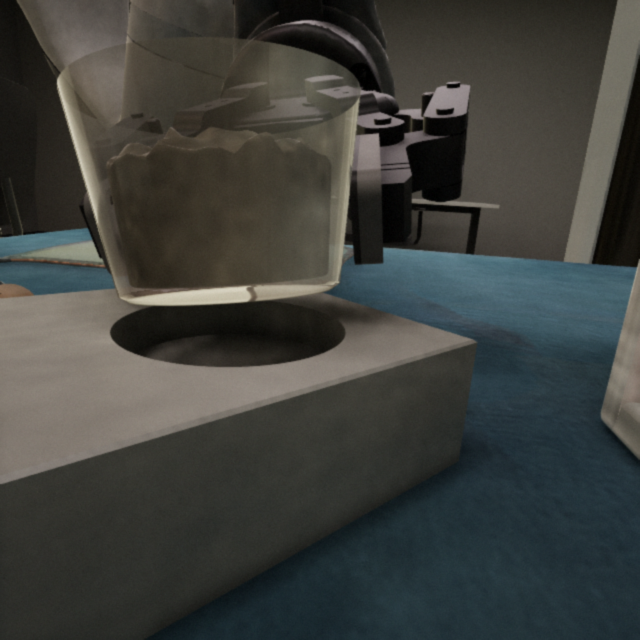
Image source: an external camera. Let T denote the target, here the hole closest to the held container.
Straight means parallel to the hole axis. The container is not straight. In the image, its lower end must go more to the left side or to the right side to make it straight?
left
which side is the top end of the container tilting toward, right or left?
left
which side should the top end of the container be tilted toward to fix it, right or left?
right
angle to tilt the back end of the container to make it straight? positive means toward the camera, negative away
+8°
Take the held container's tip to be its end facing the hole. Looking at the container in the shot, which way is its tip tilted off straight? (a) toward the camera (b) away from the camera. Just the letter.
a
